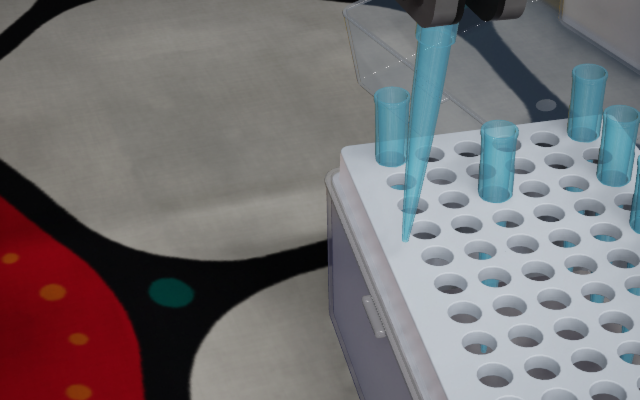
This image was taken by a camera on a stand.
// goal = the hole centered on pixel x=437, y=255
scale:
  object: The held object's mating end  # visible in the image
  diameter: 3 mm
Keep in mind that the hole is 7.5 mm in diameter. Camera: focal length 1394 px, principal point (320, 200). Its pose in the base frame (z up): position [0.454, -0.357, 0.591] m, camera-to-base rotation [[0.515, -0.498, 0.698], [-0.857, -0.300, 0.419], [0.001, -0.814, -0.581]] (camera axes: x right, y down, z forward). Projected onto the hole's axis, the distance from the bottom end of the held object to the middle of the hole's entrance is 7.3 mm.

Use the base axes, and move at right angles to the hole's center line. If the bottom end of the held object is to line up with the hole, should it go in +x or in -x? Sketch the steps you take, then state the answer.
Move right ≈ 7.7 mm, along [0.43, -0.90, 0.00]
Move away from the camera ≈ 4.5 mm, along [0.90, 0.43, 0.00]
x: 7.7 × 0.43 + 4.5 × 0.9 = 7.4 mm
=> +x
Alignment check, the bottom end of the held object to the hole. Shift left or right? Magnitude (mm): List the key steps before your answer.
Lower end at (405, 240), hole at (437, 255)
Gap along the axis ≈ 7.3 mm
Pushed straight in, it lands at (404, 265)
Its miss has a component of 32.8 px left
Scale that way ≈ 4.28 px/mm
Offset = 32.8 / 4.28 = 7.7 mm
=> Right, 7.7 mm
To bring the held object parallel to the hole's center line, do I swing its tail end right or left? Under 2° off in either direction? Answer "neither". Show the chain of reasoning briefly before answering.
Lower end at (405, 240)
50 mm back along its center line: (433, 47)
If it were straight, that would be at (413, 50)
The difference has a component of 19.7 px right
At about 4.77 px/mm, that's 19.7 / 4.77 = 4.1 mm
Its tail end leans asin(4.1 / 50) = 5° that way, so its lower end points left
=> Left
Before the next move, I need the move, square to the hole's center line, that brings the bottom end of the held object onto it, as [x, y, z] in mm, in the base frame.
[7.4, -5.0, 0.0]
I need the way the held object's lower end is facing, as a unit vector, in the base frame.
[-0.08, 0.06, -1.00]
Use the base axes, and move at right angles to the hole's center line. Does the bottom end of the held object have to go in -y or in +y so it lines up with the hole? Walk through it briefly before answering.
Move right ≈ 7.7 mm, along [0.43, -0.90, 0.00]
Move away from the camera ≈ 4.5 mm, along [0.90, 0.43, 0.00]
y: 7.7 × -0.9 + 4.5 × 0.43 = -5.0 mm
=> -y
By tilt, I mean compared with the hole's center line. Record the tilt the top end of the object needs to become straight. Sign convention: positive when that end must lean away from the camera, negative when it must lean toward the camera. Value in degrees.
-3°
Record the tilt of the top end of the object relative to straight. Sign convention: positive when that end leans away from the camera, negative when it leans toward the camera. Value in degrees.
3°
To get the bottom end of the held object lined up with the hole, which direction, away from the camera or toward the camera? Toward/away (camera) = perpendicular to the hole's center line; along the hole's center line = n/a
Away
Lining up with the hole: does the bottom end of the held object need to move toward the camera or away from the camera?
Away
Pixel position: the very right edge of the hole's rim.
(453, 256)
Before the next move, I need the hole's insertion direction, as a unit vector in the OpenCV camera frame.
[0.00, 0.81, 0.58]
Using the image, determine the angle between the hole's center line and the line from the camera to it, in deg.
52°
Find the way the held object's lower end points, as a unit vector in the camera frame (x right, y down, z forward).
[-0.09, 0.83, 0.55]
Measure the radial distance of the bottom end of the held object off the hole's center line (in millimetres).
8.9 mm
